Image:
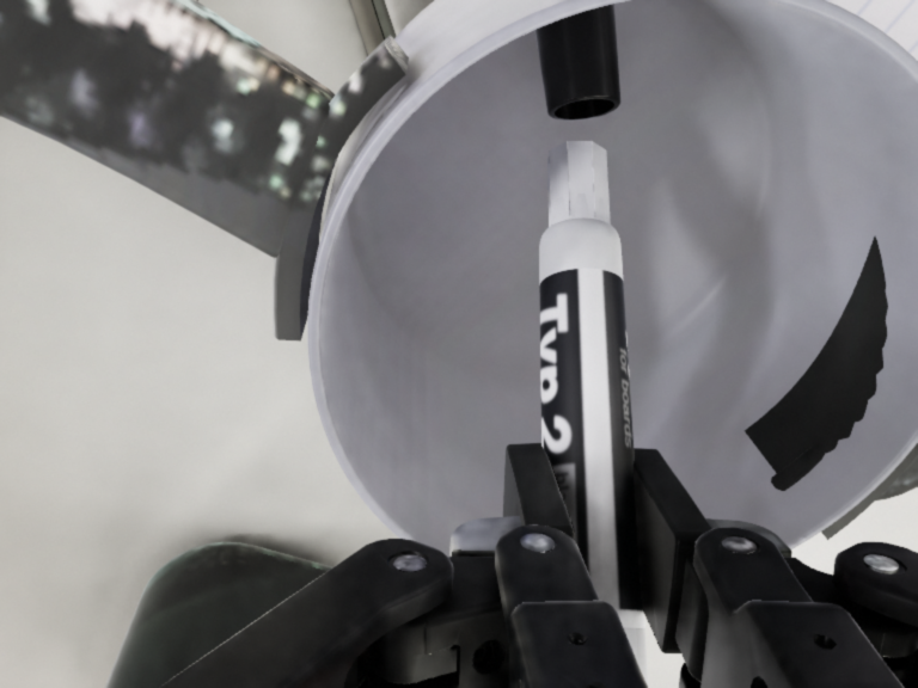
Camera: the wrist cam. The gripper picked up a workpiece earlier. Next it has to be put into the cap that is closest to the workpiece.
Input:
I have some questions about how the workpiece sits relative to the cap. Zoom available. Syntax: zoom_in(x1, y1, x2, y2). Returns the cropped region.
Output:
zoom_in(420, 50, 750, 380)
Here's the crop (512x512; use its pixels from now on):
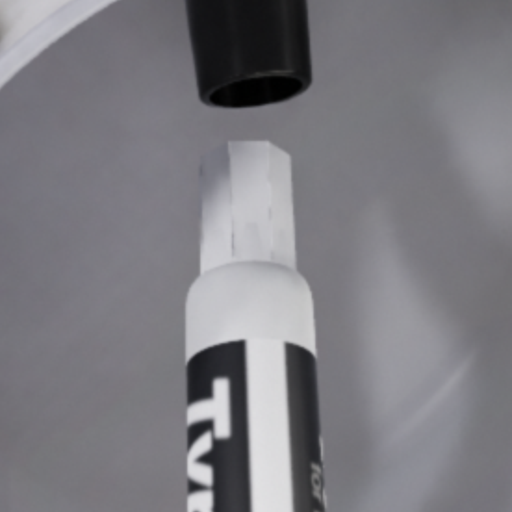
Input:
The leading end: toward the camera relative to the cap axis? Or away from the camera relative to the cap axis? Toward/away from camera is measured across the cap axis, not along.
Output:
Toward
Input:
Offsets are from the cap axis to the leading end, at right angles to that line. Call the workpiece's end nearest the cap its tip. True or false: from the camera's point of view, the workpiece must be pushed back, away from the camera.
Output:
True
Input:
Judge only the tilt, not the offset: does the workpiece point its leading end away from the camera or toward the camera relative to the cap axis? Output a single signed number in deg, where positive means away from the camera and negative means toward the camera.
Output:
+18
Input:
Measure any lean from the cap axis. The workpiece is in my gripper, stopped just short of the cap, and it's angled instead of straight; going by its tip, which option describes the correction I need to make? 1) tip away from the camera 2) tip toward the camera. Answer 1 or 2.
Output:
2
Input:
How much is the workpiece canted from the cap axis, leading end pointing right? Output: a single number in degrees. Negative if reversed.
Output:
+3
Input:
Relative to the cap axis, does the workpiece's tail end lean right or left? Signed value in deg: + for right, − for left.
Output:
-3
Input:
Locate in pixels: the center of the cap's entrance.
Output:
(255, 92)
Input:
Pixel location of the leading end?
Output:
(243, 165)
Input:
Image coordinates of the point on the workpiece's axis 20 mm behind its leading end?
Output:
(248, 294)
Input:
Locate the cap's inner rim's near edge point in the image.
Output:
(254, 77)
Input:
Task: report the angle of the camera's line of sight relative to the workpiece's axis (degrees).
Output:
58°
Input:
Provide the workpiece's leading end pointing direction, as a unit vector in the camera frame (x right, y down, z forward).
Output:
[0.01, -0.94, 0.34]
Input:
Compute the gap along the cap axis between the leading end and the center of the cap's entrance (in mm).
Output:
11.3 mm
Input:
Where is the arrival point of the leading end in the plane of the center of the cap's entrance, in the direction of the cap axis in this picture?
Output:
(234, 86)
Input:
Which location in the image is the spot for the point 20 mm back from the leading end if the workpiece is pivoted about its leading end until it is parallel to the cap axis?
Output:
(259, 307)
